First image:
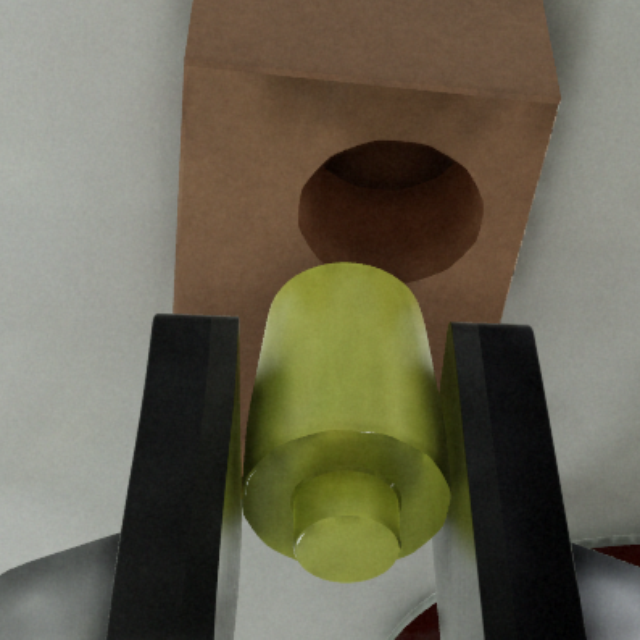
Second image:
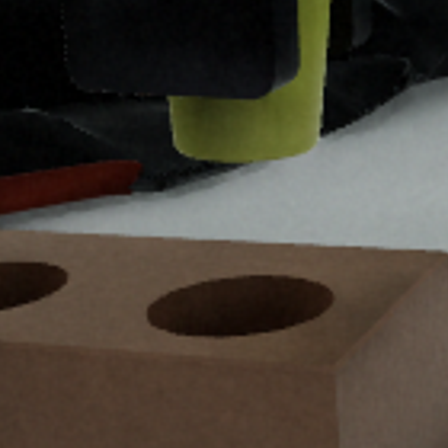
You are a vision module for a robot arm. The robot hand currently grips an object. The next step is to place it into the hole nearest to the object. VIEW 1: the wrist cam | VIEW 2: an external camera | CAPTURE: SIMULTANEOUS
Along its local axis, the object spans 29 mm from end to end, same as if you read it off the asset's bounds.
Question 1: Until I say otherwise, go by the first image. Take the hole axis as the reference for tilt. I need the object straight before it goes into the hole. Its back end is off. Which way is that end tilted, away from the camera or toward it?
Toward the camera.
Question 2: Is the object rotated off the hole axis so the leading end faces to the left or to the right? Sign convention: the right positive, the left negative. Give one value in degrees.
0
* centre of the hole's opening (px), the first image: (390, 215)
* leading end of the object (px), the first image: (344, 320)
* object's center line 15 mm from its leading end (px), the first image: (345, 429)
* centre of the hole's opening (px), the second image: (240, 304)
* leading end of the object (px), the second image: (246, 146)
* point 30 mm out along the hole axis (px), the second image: (219, 29)
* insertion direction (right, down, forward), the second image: [0.05, 0.98, 0.21]
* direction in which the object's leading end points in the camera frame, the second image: [-0.01, 0.97, 0.23]
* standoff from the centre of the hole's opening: 16.4 mm
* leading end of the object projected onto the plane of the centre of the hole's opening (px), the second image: (257, 289)
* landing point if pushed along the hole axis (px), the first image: (344, 213)
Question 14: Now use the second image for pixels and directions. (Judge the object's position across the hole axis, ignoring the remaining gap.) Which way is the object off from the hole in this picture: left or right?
right
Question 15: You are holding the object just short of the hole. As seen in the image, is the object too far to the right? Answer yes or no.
Yes
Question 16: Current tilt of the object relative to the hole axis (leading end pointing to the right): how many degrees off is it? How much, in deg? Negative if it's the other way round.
-3
